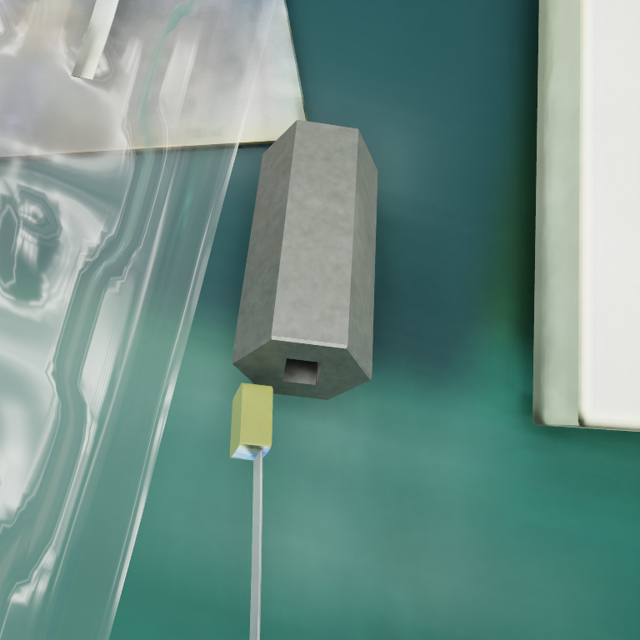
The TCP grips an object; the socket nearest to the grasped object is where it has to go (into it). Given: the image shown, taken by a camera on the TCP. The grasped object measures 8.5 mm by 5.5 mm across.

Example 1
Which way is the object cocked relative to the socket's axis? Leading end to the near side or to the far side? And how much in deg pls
1 degree to the near side

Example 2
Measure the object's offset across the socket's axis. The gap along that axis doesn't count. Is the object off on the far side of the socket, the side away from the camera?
Yes

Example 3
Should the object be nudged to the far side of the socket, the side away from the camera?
No

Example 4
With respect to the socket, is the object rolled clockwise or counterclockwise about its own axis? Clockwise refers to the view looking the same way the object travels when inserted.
clockwise

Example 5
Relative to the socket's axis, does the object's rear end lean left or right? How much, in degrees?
5 degrees right

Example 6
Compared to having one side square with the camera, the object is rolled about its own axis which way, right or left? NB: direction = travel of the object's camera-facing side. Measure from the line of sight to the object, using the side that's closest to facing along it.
right
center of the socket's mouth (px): (301, 372)
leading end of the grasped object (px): (252, 391)
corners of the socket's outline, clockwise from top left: (286, 358), (323, 362), (316, 385), (282, 381)
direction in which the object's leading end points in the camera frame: [-0.01, -0.87, 0.49]

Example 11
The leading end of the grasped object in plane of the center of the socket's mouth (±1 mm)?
no
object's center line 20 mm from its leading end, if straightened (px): (238, 503)
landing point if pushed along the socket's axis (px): (254, 375)
